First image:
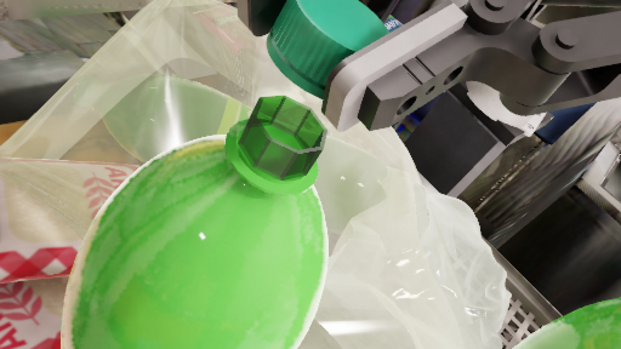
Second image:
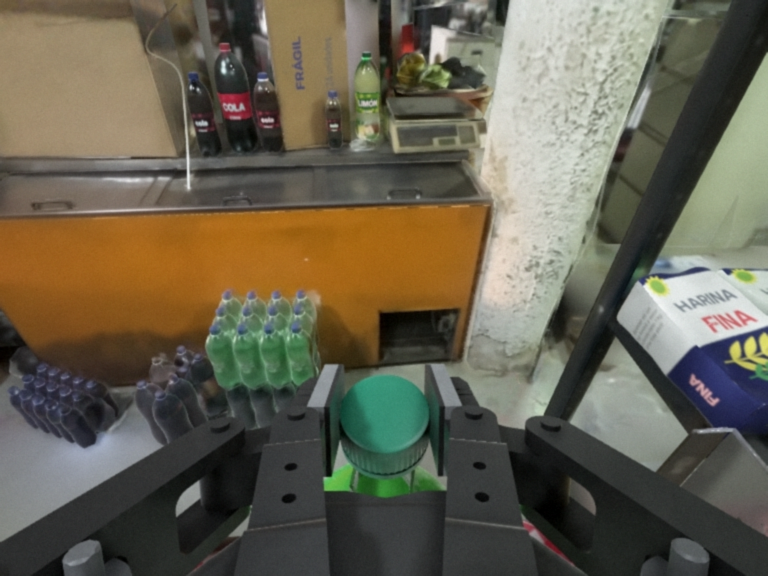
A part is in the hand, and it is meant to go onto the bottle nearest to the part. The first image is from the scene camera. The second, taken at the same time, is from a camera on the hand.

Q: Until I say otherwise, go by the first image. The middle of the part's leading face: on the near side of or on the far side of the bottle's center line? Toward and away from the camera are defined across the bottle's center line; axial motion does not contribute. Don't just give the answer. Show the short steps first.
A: The first image: leading end at (317, 64), bottle at (291, 123)
The second image: leading end at (384, 435), bottle at (382, 477)
Let g be the gap along the axis, d the offset away from the first image's camera, and s the offset to the right in the first image
s ≈ -1.8 mm
In the first image it looks 17.8 mm out along the axis: 0.8 g + 0.6 d = 17.8
In the second image it looks 13.6 mm out along the axis: 0.46 g - 0.76 d - 0.46 s = 13.6
Solving: g = 24.0 mm, d = -2.3 mm
=> near side
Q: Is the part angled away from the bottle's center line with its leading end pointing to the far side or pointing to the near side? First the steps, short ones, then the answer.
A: Leading end at (317, 64)
10 mm back along its center line: (335, 35)
If it were straight, that would be at (333, 35)
The difference has a component of 0.5 px to the far side
At about 1.71 px/mm, that's 0.5 / 1.71 = 0.3 mm
Its top leans asin(0.3 / 10) = 2° that way, so its leading end points to the near side
=> near side
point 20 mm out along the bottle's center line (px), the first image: (319, 74)
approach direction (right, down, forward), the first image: [-0.43, 0.63, 0.65]
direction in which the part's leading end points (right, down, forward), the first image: [-0.47, 0.63, 0.62]
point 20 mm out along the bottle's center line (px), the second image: (383, 449)
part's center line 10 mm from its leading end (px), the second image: (384, 420)
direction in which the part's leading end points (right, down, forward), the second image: [0.00, 0.77, 0.64]
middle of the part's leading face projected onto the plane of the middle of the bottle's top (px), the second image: (383, 470)
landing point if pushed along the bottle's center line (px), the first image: (283, 123)
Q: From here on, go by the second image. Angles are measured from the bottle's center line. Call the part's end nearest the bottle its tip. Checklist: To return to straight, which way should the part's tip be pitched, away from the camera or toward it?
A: The tip should be pitched 2° toward the camera.
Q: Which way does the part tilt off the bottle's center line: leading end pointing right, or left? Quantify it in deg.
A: 1° right
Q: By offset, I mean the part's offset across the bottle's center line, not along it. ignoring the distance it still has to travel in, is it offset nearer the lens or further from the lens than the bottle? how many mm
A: further from the lens, 3.0 mm
